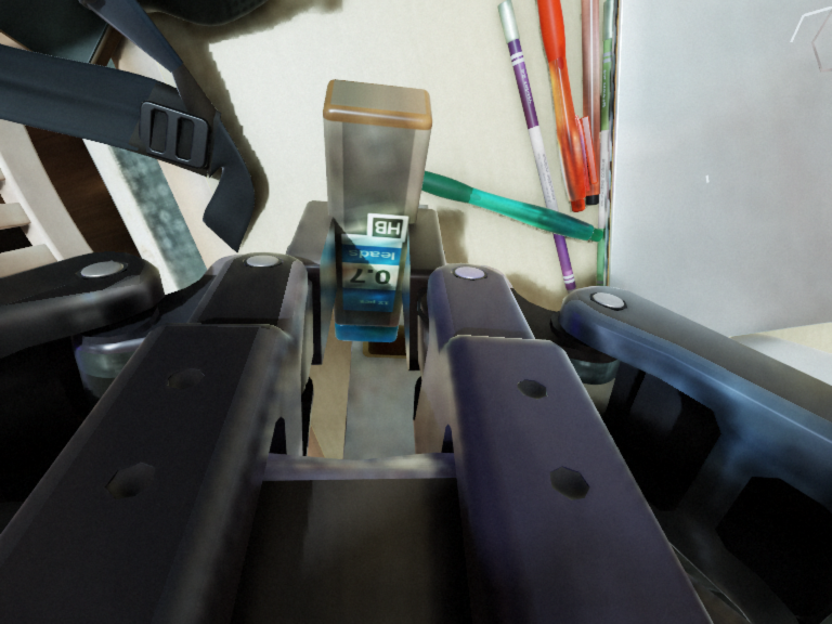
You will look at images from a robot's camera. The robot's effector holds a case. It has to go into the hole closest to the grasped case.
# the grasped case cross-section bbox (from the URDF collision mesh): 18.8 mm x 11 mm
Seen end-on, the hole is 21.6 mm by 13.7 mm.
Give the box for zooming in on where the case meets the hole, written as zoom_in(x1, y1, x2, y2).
zoom_in(120, 20, 580, 480)
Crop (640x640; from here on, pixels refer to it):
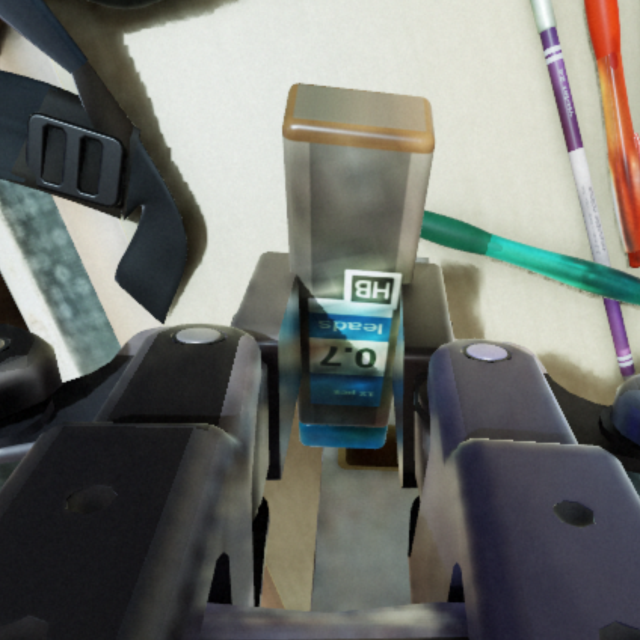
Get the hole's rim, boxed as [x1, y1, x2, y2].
[345, 426, 431, 468]
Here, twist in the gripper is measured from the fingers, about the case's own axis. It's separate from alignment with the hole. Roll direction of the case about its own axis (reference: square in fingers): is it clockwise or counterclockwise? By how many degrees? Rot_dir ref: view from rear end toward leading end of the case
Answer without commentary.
0°
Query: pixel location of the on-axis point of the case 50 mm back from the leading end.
(352, 256)
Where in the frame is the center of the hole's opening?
(388, 447)
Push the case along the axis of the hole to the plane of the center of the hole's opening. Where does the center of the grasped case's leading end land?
(340, 473)
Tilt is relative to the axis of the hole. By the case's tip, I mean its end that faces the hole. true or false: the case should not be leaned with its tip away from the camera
true
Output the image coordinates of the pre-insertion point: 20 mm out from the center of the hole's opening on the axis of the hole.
(396, 388)
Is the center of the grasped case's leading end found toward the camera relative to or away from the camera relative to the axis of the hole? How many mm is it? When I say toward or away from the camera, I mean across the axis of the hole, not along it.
toward, 10.5 mm
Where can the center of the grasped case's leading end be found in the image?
(343, 430)
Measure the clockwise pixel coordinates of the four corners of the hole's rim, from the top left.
(346, 426), (427, 430), (431, 468), (345, 465)
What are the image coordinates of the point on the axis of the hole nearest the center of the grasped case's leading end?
(394, 404)
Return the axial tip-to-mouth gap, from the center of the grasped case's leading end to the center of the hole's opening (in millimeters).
15.0 mm
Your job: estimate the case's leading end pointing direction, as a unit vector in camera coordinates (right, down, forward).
[-0.13, 0.58, 0.80]
